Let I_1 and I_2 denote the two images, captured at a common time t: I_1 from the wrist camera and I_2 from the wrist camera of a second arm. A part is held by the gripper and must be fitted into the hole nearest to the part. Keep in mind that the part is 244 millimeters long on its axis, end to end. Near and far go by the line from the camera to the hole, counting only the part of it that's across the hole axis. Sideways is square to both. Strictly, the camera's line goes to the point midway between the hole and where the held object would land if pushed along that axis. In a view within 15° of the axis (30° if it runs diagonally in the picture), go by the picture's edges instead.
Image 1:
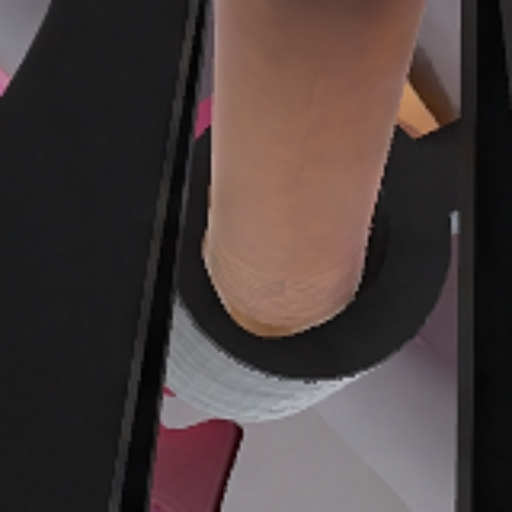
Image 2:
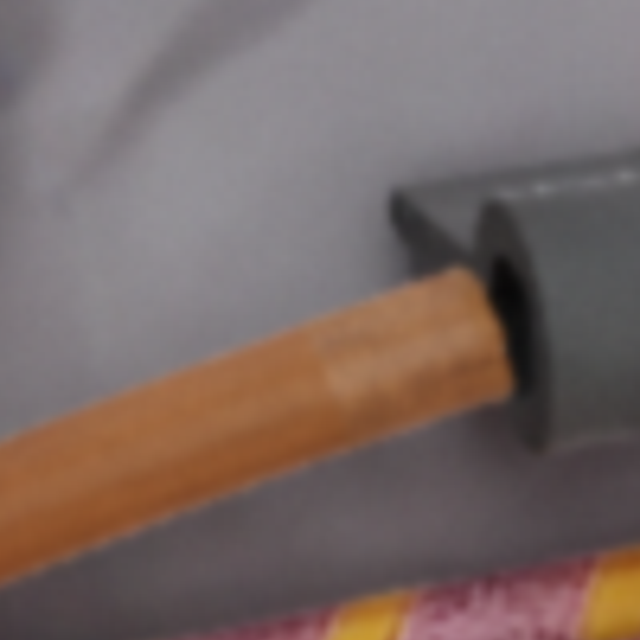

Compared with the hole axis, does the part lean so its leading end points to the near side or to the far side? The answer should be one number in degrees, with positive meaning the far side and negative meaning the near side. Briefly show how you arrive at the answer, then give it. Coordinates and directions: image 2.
If it were straight, the part would be seen about 77° from end-on
It's seen about 78° from end-on
Its tail end leans 78 - 77 = 1° to the far side, so its leading end points to the near side
Answer: -1

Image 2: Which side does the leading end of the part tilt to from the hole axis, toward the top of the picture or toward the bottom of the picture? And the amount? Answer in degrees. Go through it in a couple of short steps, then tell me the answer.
Leading end at (489, 329)
50 mm back along its center line: (116, 466)
If it were straight, that would be at (100, 407)
The difference has a component of 61.3 px toward the bottom of the picture
At about 7.66 px/mm, that's 61.3 / 7.66 = 8.0 mm
Its tail end leans asin(8.0 / 50) = 9° that way, so its leading end points toward the top of the picture
Answer: up, 9°

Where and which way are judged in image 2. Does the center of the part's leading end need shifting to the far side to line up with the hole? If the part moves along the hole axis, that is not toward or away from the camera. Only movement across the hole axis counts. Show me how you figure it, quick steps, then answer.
Image 2: leading end at (489, 329), hole at (512, 325)
Image 1: leading end at (283, 258), hole at (309, 232)
Let g be the gap along the axis, d the offset away from image 2's camera, and s the offset downward in image 2
s ≈ -0.1 mm
In image 2 it looks 2.9 mm out along the axis: 0.97 g + 0.24 d = 2.9
In image 1 it looks -4.3 mm out along the axis: 0.22 g + 0.97 d + 0.05 s = -4.3
Solving: g = 4.3 mm, d = -5.4 mm
Answer: yes
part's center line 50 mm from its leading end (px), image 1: (303, 111)
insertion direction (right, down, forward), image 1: [-0.16, 0.31, 0.94]
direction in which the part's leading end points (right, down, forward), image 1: [-0.06, 0.43, 0.90]
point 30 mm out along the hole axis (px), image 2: (283, 369)
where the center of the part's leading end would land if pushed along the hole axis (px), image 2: (521, 323)
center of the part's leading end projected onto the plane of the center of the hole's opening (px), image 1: (278, 263)

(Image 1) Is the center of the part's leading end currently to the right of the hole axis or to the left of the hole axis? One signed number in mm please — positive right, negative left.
-3.7

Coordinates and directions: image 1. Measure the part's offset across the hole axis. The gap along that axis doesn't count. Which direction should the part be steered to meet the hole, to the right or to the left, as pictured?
It should be steered to the right.
